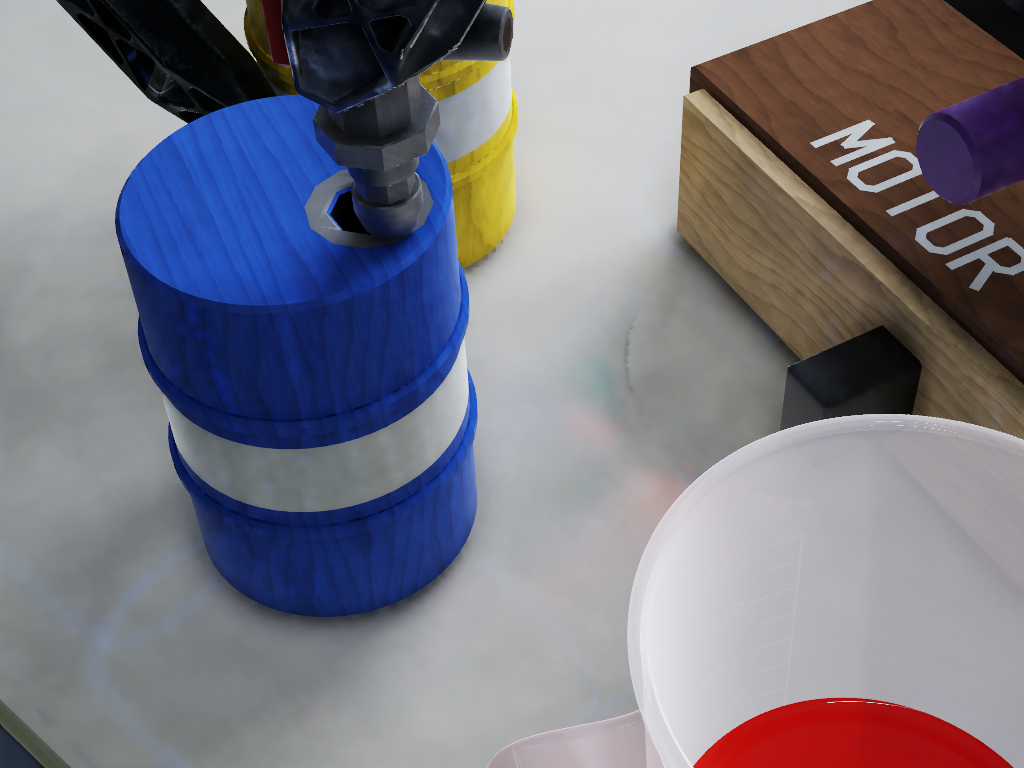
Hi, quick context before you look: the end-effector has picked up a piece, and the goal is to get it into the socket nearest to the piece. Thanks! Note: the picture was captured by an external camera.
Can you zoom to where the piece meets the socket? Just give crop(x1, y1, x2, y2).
crop(270, 20, 580, 330)
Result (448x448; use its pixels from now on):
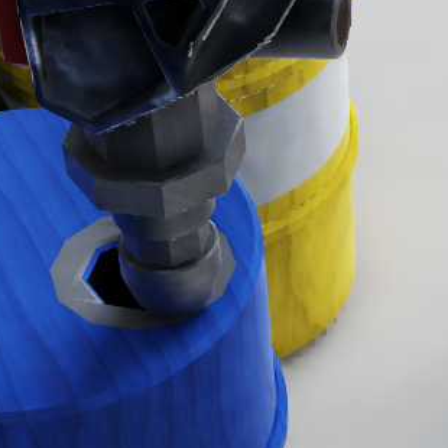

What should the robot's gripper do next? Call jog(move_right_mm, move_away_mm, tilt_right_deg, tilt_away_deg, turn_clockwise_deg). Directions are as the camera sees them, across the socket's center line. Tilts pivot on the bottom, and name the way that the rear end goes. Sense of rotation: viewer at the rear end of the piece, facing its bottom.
jog(-3.4, 6.2, 1, 0, 0)

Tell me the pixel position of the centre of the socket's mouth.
(142, 267)

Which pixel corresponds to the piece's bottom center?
(174, 290)

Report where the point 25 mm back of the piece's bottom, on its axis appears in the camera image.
(151, 121)

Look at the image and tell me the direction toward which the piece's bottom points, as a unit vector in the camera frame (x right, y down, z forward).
[0.05, 0.69, 0.73]

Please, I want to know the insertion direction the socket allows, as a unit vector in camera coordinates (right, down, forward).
[0.04, 0.69, 0.72]

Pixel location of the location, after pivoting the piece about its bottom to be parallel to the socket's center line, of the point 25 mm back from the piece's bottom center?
(154, 120)

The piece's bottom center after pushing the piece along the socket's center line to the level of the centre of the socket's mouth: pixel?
(175, 297)
